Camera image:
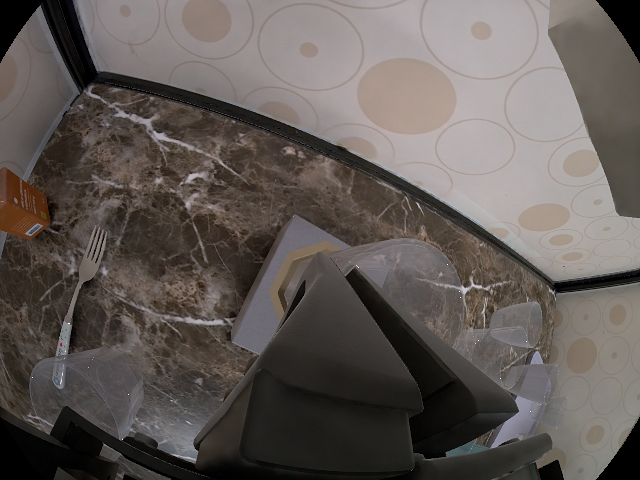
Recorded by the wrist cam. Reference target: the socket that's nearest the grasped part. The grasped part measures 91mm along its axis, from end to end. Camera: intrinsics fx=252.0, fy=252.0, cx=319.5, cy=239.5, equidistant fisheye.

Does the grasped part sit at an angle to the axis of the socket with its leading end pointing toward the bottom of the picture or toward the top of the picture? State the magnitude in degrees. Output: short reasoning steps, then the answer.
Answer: Leading end at (328, 296)
10 mm back along its center line: (333, 298)
If it were straight, that would be at (333, 296)
The difference has a component of 2.6 px toward the bottom of the picture
At about 1.41 px/mm, that's 2.6 / 1.41 = 1.8 mm
Its back end leans asin(1.8 / 10) = 10° that way, so its leading end points toward the top of the picture
Answer: Up, 10°

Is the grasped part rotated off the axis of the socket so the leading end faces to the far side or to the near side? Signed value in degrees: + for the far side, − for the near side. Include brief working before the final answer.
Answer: Leading end at (328, 296)
10 mm back along its center line: (333, 298)
If it were straight, that would be at (333, 296)
The difference has a component of 0.3 px to the near side
At about 1.3 px/mm, that's 0.3 / 1.3 = 0.2 mm
Its back end leans asin(0.2 / 10) = 1° that way, so its leading end points to the far side
Answer: 1

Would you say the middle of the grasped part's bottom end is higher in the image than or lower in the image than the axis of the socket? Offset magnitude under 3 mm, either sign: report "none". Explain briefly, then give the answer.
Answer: Leading end at (328, 296), socket at (324, 295)
Gap along the axis ≈ 8.8 mm
Pushed straight in, it lands at (323, 295)
Its miss has a component of 0.6 px toward the bottom of the picture
Scale that way ≈ 1.28 px/mm
Offset = 0.6 / 1.28 = 0.5 mm
Answer: none

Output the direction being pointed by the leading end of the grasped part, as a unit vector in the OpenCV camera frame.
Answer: [-0.31, 0.00, 0.95]

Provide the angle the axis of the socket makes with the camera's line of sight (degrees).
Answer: 21°

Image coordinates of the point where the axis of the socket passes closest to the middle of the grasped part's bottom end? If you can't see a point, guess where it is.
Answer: (328, 295)
